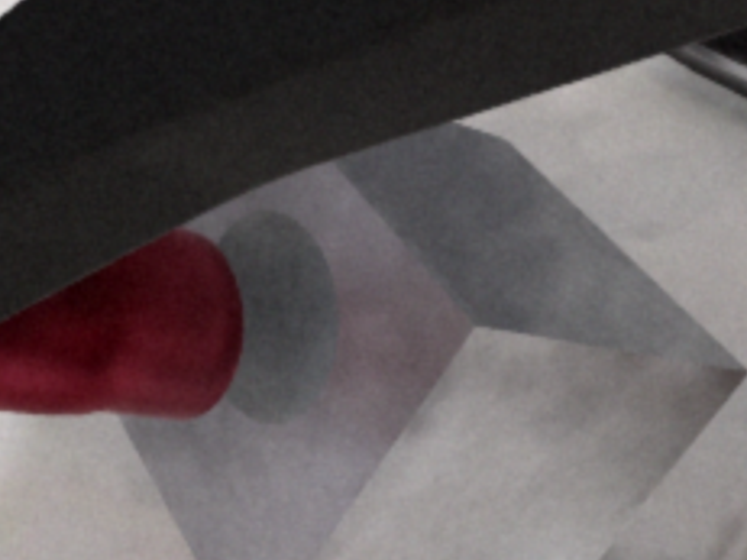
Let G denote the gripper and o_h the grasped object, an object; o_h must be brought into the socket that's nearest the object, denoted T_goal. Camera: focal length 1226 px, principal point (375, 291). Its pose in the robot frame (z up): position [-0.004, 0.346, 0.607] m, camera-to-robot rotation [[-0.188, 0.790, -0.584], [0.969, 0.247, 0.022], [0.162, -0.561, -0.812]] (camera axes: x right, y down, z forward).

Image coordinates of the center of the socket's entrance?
(265, 315)
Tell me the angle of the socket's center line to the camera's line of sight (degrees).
51°
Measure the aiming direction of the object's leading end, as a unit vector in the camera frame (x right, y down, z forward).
[0.65, 0.16, 0.74]
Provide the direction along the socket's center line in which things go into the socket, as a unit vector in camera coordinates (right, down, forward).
[0.71, 0.13, 0.70]
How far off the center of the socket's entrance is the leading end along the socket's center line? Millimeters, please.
6 mm
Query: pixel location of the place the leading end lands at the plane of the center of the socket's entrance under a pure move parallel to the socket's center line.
(249, 332)
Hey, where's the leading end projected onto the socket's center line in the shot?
(197, 304)
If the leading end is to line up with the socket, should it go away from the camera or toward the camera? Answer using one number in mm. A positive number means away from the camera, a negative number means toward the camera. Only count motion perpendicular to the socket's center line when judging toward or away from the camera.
-2
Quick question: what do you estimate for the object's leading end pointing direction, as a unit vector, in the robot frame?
[-0.43, 0.69, -0.59]
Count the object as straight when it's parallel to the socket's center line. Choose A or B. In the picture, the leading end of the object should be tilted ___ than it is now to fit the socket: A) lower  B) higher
B
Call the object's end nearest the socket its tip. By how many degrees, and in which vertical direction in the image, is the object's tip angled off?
2° down
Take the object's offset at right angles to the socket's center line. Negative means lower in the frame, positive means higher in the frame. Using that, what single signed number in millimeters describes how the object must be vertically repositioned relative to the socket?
+1 mm
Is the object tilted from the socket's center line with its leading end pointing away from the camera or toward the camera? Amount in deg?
Away, 4°
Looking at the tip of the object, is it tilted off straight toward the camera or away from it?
Away
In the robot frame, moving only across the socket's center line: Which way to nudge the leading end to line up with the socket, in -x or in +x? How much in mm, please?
-x, 1 mm
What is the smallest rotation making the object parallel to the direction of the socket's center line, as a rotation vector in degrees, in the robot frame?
[4, 2, -1]
